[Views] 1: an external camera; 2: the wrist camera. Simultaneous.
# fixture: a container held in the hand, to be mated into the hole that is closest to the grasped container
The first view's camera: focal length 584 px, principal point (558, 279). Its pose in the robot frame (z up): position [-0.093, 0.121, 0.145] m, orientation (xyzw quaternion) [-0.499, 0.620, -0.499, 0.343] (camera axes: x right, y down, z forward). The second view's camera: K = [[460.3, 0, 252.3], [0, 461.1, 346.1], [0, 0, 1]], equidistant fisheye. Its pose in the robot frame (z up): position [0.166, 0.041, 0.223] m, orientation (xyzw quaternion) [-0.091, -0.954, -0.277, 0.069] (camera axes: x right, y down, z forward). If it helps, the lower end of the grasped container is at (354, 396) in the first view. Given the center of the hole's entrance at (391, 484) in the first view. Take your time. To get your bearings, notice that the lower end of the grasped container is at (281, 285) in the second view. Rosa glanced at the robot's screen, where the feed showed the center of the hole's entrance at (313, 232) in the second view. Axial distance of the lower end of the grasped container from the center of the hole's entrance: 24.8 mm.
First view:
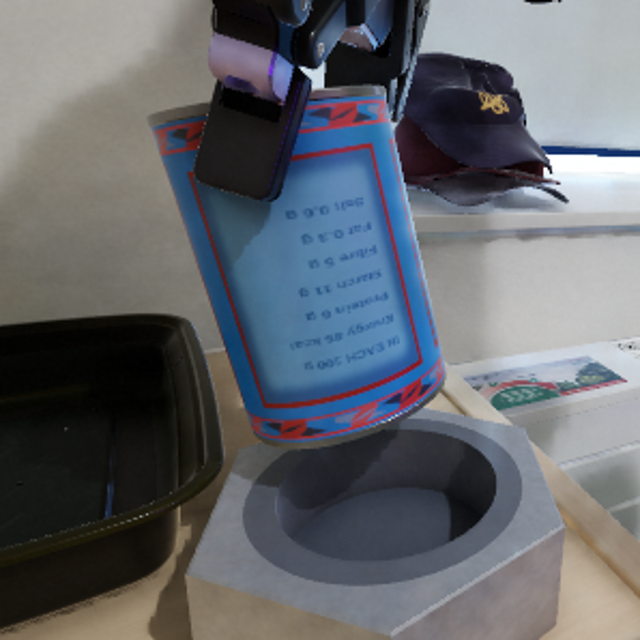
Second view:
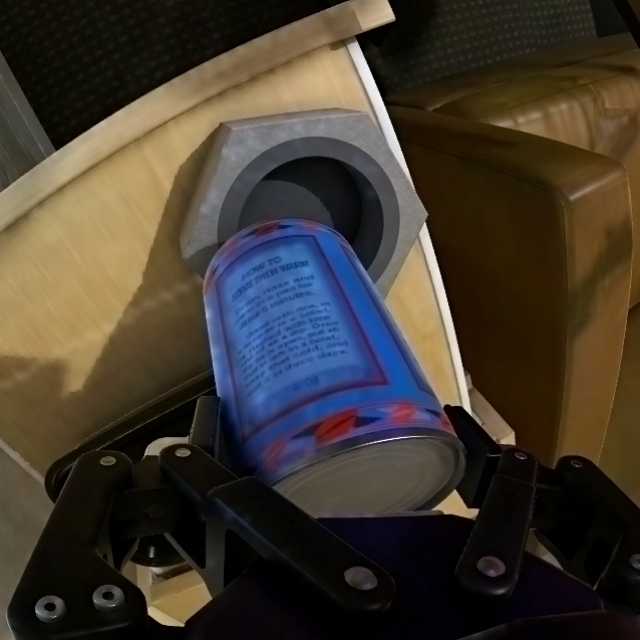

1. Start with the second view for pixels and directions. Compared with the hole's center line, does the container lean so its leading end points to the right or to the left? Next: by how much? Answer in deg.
Right, 0.8 degrees
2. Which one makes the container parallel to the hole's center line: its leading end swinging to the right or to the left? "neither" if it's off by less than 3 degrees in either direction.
neither
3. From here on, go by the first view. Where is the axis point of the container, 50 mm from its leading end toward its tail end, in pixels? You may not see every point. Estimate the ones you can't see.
(321, 277)
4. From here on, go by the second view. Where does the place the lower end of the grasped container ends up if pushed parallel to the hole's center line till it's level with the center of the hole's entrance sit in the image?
(270, 266)
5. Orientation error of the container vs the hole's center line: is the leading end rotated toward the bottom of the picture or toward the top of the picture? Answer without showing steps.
Up
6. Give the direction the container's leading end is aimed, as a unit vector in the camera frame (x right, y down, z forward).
[-0.17, -0.69, 0.70]
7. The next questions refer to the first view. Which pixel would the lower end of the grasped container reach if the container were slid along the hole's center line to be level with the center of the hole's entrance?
(355, 451)
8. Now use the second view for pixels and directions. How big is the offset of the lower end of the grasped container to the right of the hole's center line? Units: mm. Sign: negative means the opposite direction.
-22
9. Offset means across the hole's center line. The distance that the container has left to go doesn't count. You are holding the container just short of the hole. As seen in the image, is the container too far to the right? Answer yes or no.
No
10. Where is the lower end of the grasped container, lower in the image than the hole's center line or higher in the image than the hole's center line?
Lower
